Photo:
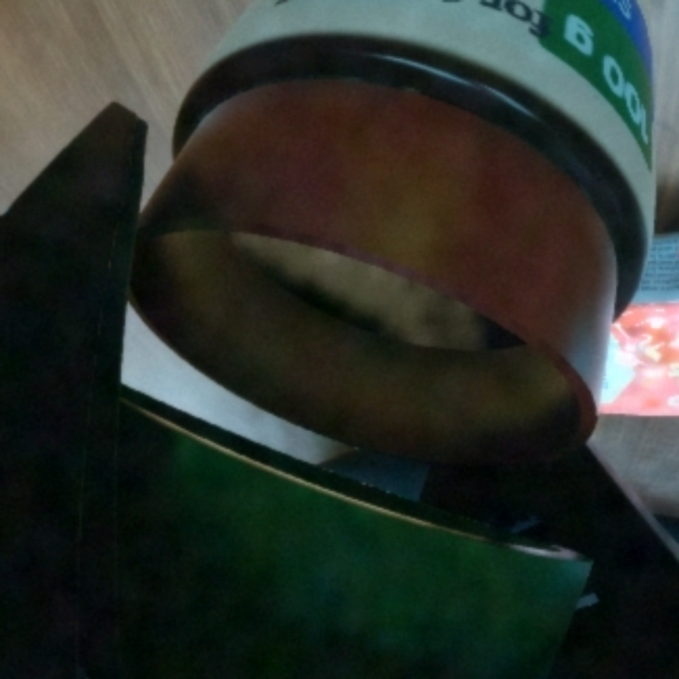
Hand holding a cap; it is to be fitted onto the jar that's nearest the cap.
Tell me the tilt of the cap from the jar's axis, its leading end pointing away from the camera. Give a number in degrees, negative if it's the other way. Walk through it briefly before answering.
If it were straight, the cap would be seen about 79° from end-on
It's seen about 92° from end-on
Its rear end leans 92 - 79 = 13° further from the camera, so its leading end points nearer to the camera
Answer: -13
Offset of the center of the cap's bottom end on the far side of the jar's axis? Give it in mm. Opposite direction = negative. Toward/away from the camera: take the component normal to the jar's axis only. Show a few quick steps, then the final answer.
Leading end at (304, 467), jar at (341, 378)
Gap along the axis ≈ 11.0 mm
Pushed straight on, it lands at (335, 385)
Its miss has a component of 7.8 px further from the camera
Scale that way ≈ 2.7 px/mm
Offset = 7.8 / 2.7 = 2.9 mm
Answer: +2.9
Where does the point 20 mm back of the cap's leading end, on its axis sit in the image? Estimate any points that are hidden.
(242, 618)
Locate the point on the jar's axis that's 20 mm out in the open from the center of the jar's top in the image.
(279, 536)
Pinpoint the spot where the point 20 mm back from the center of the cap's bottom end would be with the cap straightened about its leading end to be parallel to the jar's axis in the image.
(240, 624)
